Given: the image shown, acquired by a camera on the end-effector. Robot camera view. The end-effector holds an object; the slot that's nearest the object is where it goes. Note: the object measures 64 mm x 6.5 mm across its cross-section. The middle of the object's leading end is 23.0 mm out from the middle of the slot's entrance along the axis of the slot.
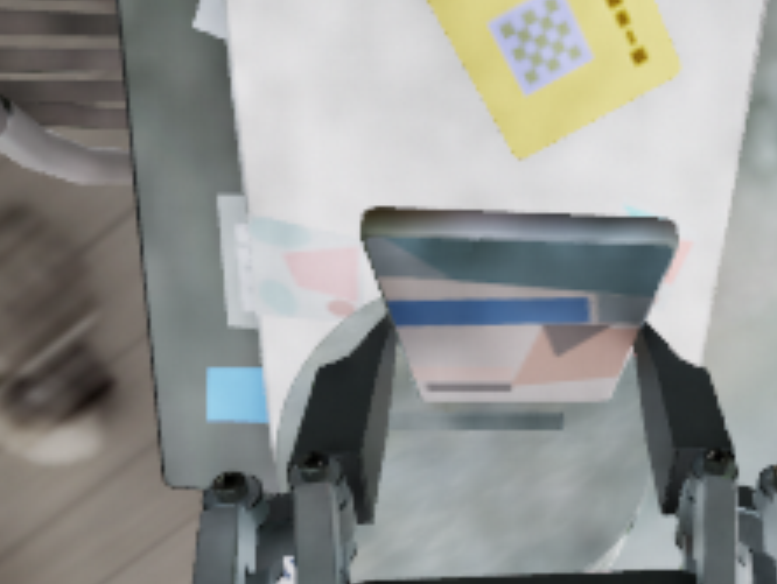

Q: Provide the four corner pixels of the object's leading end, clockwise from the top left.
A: (423, 383), (606, 384), (607, 401), (422, 402)

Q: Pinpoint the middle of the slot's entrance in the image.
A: (474, 420)

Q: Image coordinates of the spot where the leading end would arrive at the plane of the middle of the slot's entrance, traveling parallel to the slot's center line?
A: (516, 422)

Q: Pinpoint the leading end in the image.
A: (516, 393)

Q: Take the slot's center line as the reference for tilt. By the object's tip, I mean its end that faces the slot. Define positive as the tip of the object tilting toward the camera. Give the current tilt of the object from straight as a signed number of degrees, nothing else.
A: -10.1

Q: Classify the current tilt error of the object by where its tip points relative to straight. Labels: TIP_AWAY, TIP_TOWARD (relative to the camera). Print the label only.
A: TIP_AWAY

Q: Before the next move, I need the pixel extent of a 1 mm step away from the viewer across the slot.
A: 2.5
